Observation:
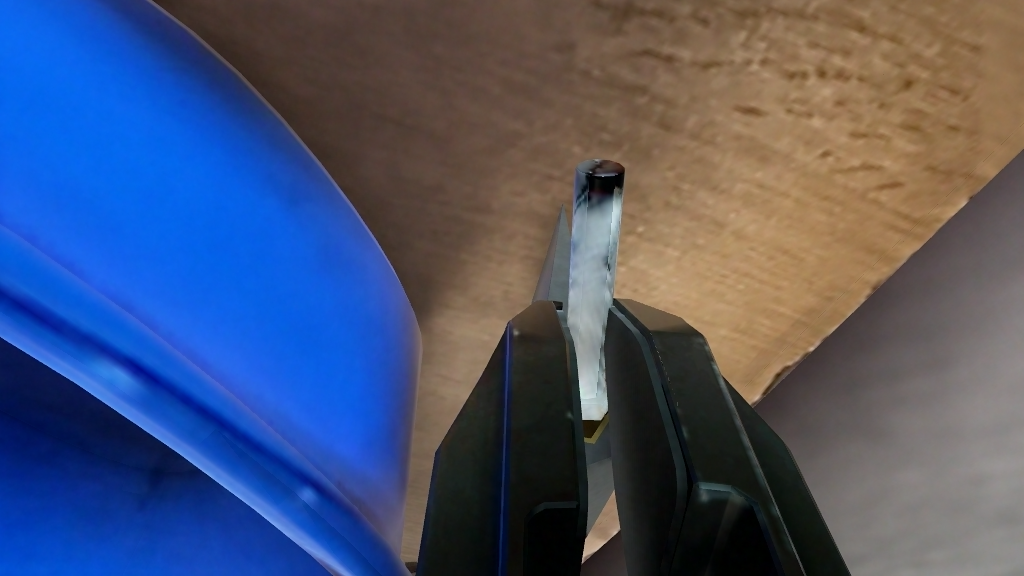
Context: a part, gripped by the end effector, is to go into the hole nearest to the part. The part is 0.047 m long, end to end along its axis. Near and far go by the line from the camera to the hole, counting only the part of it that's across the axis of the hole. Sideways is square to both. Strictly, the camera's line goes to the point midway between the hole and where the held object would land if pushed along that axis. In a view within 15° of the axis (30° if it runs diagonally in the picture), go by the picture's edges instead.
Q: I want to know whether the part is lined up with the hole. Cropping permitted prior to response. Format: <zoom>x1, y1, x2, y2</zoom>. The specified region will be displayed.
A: <zoom>380, 160, 740, 520</zoom>
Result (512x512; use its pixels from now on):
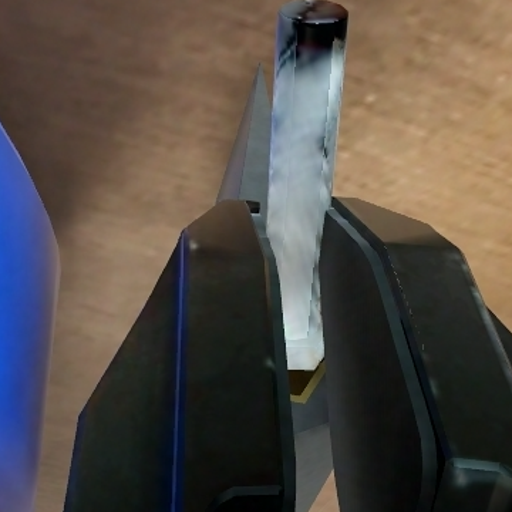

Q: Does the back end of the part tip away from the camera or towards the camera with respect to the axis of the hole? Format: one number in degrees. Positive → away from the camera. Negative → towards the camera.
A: 4
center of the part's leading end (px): (288, 345)
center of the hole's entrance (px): (269, 348)
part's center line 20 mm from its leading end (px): (298, 219)
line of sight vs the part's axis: 49°
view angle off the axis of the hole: 42°
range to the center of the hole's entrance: 12.1 cm
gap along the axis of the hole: 1.8 mm
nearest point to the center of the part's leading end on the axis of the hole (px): (273, 340)
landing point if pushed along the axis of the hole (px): (285, 353)
